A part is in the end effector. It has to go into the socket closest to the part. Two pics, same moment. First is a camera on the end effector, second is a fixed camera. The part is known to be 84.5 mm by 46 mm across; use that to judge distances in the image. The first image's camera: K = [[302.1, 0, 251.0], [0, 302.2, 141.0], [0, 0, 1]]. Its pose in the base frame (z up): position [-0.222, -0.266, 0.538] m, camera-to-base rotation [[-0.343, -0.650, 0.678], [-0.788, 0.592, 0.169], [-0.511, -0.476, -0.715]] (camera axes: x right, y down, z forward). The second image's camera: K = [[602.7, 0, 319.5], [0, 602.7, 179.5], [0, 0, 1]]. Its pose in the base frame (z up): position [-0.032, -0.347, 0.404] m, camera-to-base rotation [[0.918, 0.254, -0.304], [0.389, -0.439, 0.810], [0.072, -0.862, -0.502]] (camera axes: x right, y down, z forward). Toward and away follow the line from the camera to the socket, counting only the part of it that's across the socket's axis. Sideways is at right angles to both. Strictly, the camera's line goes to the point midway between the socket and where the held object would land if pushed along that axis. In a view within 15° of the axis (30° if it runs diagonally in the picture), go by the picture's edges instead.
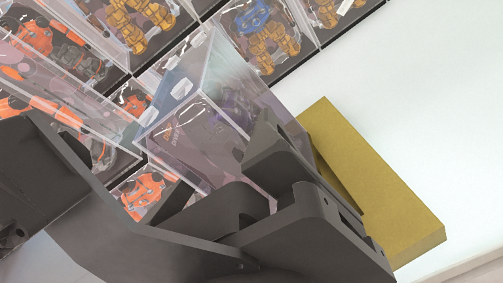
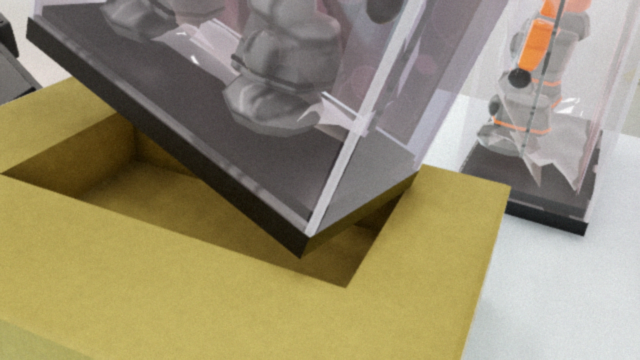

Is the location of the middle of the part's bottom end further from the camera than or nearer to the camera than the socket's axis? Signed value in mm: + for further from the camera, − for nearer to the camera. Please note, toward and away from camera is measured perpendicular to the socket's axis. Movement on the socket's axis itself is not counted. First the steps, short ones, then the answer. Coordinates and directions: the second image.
The second image: leading end at (222, 114), socket at (214, 176)
The first image: leading end at (293, 184), socket at (306, 186)
Let g be the gap along the axis, d the offset away from the second image's camera, and s the offset to the right in the second image
s ≈ 2.2 mm
In the second image it looks 14.6 mm out along the axis: 0.87 g + 0.5 d = 14.6
In the first image it looks 5.8 mm across the axis (down is positive): 0.94 d + 0.33 s = 5.8
Solving: g = 13.7 mm, d = 5.4 mm
=> 5.4

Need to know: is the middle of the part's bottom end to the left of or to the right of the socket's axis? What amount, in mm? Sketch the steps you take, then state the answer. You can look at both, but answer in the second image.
Leading end at (222, 114), socket at (214, 176)
Gap along the axis ≈ 13.7 mm
Pushed straight in, it lands at (223, 165)
Its miss has a component of 9.1 px to the right
Scale that way ≈ 4.16 px/mm
Offset = 9.1 / 4.16 = 2.2 mm
=> 2.2 mm right

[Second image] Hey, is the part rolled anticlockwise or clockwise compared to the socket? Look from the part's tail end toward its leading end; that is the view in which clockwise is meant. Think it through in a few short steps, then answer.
Across its leading end, its midline runs from (108, 29) to (362, 218)
Matched to the socket, that would run from (80, 34) to (379, 202)
So it's rolled about 13° clockwise
=> Clockwise

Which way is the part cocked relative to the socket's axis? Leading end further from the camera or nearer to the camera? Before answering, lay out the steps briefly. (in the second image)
If it were straight, the part would be seen about 66° from end-on
It's seen about 61° from end-on
Its tail end leans 66 - 61 = 5° nearer to the camera, so its leading end points further from the camera
=> Further
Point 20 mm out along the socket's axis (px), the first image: (295, 176)
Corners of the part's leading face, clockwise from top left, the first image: (266, 161), (310, 135), (333, 218), (273, 246)
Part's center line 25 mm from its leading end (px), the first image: (273, 166)
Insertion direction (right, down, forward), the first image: [0.51, 0.48, 0.72]
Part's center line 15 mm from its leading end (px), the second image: (240, 58)
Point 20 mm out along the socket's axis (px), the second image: (213, 98)
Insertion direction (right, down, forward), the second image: [-0.07, 0.86, 0.50]
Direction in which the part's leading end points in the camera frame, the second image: [-0.34, 0.78, 0.52]
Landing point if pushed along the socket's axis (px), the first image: (300, 191)

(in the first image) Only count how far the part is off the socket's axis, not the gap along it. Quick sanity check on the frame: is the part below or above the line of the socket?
Below

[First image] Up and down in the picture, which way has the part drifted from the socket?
Down
